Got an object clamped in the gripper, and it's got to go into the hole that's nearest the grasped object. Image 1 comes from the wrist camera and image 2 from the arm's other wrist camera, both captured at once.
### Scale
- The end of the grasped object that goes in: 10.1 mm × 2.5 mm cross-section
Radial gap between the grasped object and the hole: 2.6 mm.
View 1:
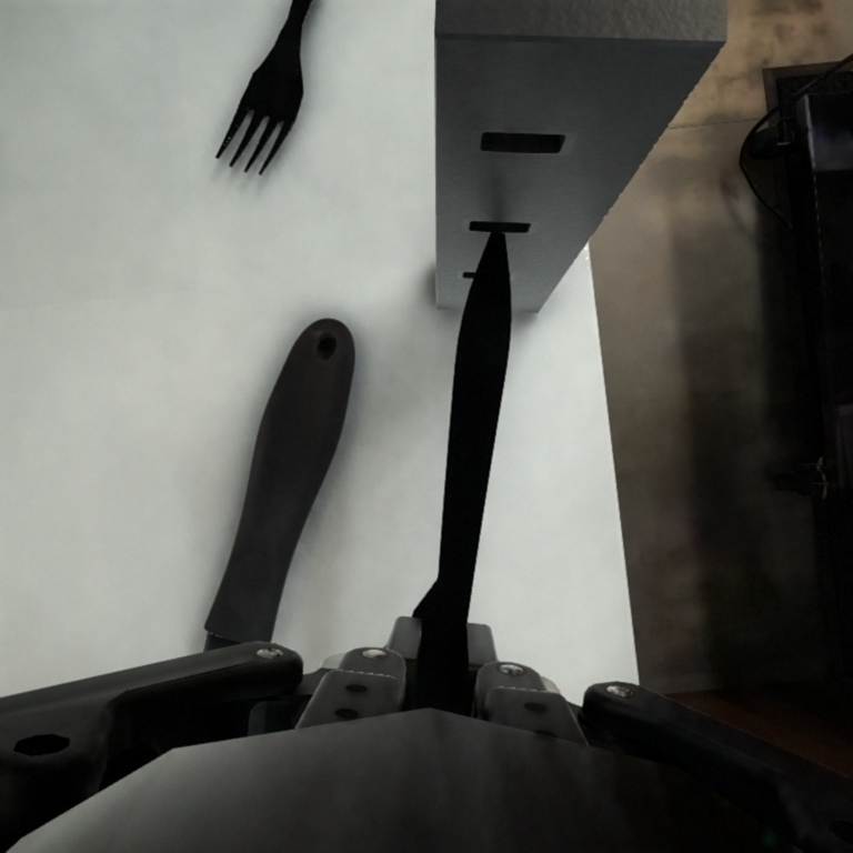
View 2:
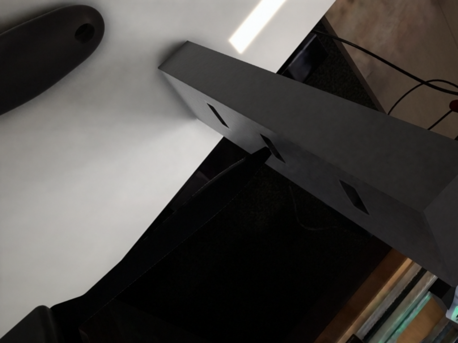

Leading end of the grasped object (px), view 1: (497, 233)
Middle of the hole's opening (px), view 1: (499, 227)
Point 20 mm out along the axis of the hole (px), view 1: (496, 305)
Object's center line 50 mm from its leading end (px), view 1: (475, 427)
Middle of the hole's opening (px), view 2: (272, 148)
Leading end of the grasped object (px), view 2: (269, 149)
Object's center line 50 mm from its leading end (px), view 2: (172, 233)
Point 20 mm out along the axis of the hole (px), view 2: (236, 183)
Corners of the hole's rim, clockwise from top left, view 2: (258, 132), (269, 139), (286, 164), (275, 157)
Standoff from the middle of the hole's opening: 1.4 mm
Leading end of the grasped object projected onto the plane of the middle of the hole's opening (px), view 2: (271, 147)
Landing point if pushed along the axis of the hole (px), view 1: (497, 228)
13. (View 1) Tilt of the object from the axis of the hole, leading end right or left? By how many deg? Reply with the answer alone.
Right, 4°
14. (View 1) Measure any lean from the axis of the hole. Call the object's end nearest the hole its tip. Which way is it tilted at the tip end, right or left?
right
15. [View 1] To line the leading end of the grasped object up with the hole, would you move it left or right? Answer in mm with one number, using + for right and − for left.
0.4
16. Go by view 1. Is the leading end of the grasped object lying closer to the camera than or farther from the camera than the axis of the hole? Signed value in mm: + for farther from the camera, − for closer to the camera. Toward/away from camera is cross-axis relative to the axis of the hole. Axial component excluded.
0.6
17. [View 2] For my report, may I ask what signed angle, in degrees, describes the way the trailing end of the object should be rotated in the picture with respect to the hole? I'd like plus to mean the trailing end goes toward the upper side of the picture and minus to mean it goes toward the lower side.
-3°
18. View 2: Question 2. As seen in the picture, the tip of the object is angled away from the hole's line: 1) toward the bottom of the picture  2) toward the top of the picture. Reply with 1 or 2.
1
